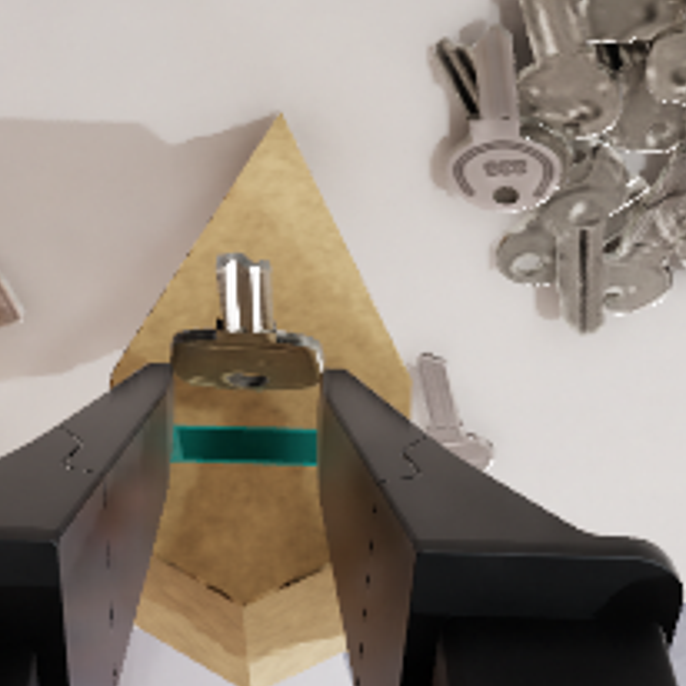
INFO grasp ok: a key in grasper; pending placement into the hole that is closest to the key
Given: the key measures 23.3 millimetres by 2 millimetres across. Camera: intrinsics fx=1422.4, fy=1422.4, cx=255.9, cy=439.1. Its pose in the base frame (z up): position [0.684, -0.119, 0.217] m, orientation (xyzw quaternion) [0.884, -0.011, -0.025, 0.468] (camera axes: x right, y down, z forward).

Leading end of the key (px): (249, 386)
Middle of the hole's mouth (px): (254, 445)
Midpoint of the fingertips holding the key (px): (259, 385)
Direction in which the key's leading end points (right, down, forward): [0.02, 0.31, 0.95]
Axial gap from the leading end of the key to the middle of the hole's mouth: 19.9 mm
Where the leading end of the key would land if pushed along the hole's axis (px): (254, 455)
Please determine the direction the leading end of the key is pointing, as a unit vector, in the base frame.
[-0.02, -0.96, -0.28]
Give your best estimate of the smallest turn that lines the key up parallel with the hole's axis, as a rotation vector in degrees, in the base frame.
[-16, 0, 1]
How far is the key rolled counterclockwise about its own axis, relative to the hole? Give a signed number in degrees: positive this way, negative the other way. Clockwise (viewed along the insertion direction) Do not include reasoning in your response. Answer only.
0
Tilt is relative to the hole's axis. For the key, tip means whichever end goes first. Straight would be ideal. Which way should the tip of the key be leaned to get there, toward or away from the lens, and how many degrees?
Toward the lens, 16°
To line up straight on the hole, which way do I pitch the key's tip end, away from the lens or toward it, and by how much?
Toward the lens, 16°
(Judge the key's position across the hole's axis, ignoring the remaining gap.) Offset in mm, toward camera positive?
2.1 mm
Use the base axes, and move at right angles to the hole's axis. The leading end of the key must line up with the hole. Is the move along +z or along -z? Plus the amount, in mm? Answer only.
2.1 mm -z
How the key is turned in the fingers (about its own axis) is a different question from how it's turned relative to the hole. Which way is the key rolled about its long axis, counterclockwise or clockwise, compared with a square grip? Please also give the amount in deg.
2° clockwise
